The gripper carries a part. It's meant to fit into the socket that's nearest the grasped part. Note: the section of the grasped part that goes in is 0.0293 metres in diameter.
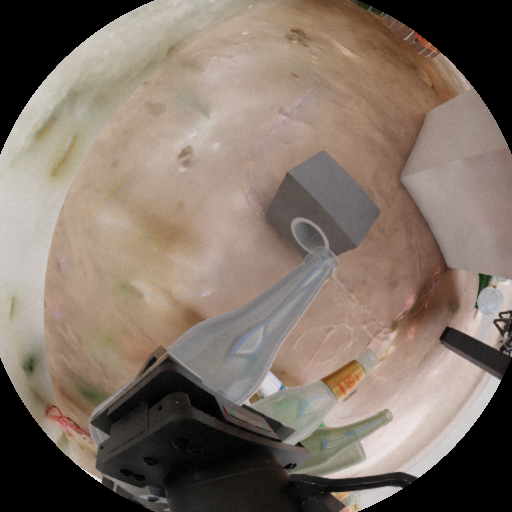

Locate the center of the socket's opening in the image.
(309, 237)

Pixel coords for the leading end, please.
(327, 257)

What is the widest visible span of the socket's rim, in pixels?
39 px

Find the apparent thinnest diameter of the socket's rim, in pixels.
21 px

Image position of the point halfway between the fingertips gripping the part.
(188, 376)

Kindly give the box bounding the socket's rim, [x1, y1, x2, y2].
[294, 221, 325, 252]

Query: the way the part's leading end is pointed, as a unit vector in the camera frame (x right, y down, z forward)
[0.72, -0.63, 0.29]

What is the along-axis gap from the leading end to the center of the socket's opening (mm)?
0 mm

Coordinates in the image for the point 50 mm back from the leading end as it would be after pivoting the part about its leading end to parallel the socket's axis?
(291, 296)

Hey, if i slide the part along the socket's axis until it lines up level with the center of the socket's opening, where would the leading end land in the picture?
(327, 257)

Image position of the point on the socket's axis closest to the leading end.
(309, 237)
